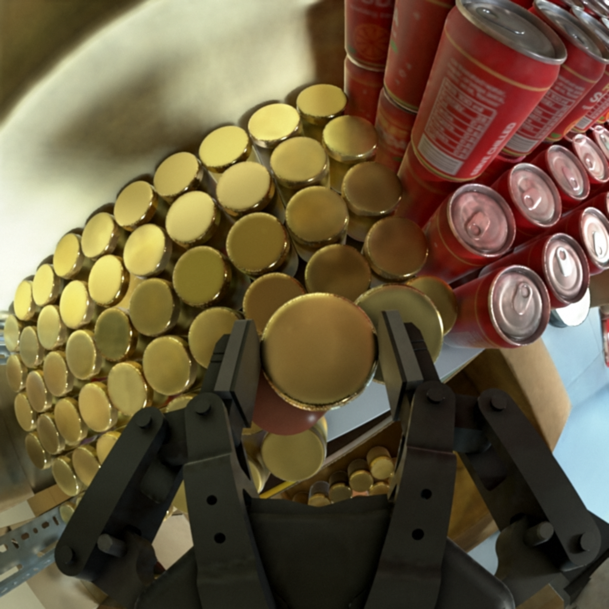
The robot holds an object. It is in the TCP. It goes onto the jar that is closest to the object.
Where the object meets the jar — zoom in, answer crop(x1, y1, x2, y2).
crop(150, 140, 480, 470)
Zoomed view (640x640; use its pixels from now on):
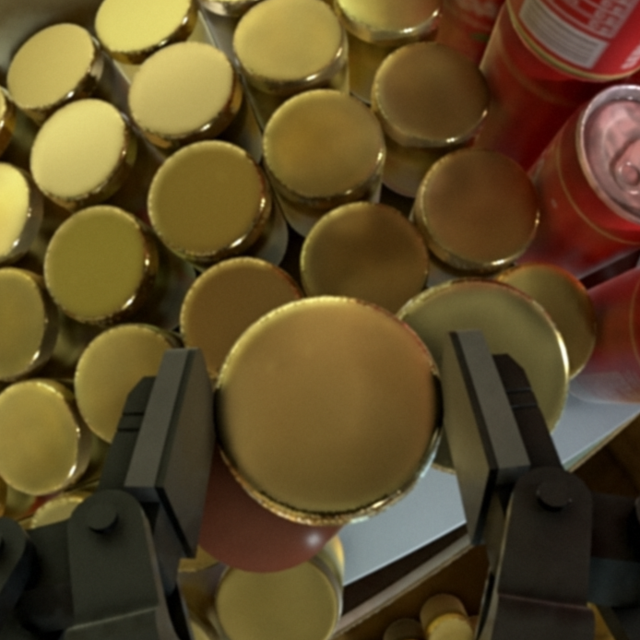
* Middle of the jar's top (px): (257, 492)
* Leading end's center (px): (329, 412)
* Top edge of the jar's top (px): (257, 406)
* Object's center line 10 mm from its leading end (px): (327, 401)
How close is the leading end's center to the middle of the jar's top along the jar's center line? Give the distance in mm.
Hard to tell from nearly end-on: roughly 5 to 20 mm. A side view would help.
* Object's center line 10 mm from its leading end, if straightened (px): (326, 415)
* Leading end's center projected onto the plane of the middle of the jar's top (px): (330, 410)
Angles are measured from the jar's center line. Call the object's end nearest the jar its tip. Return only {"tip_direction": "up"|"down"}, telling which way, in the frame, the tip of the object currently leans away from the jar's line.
{"tip_direction": "down"}
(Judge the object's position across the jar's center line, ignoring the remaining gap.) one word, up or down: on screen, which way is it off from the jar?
up
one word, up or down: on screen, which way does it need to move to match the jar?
down
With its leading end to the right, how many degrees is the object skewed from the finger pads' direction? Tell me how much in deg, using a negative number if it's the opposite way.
0
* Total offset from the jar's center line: 27.7 mm
